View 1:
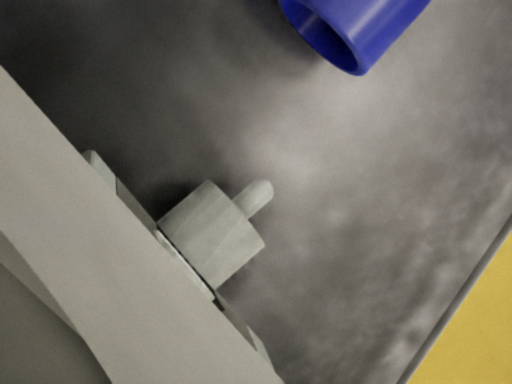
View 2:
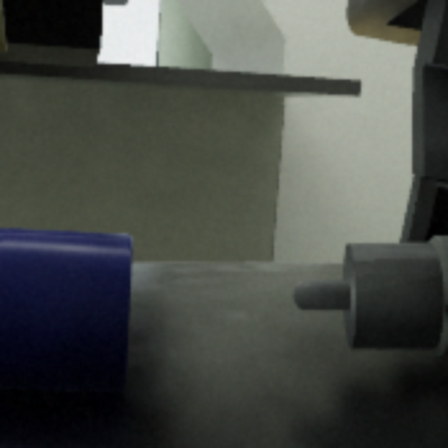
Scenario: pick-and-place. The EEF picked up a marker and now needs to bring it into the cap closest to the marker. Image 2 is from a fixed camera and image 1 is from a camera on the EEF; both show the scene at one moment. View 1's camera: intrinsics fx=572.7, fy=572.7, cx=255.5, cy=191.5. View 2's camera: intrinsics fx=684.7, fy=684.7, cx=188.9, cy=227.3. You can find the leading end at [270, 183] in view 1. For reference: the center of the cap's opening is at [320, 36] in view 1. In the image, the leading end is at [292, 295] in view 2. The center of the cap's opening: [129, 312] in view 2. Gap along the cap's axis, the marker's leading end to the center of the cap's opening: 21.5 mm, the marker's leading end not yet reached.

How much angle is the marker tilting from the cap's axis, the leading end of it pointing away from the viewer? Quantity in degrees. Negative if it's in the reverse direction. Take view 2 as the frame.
11
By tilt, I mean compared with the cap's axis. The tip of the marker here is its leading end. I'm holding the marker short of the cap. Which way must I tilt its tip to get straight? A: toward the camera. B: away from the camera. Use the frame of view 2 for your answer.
A
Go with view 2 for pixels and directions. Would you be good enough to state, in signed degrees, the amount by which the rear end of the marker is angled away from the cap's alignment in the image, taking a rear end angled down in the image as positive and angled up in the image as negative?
-2°
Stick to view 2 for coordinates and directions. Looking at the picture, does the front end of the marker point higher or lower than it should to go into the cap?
lower
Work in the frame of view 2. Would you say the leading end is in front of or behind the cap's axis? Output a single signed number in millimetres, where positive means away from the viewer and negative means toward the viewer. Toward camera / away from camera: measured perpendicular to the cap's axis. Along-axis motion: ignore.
10.0
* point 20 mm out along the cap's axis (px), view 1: [231, 134]
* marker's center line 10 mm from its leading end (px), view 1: [222, 224]
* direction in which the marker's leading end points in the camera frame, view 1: [0.75, -0.64, 0.15]
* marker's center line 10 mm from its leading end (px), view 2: [369, 295]
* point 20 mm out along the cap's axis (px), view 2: [299, 318]
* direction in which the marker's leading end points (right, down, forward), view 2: [-0.99, 0.01, 0.10]
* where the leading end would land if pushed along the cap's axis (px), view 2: [130, 288]
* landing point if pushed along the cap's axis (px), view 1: [360, 83]
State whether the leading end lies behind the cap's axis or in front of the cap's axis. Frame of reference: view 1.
behind
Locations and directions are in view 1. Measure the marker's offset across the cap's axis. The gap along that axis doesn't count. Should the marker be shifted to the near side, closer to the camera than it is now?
Yes
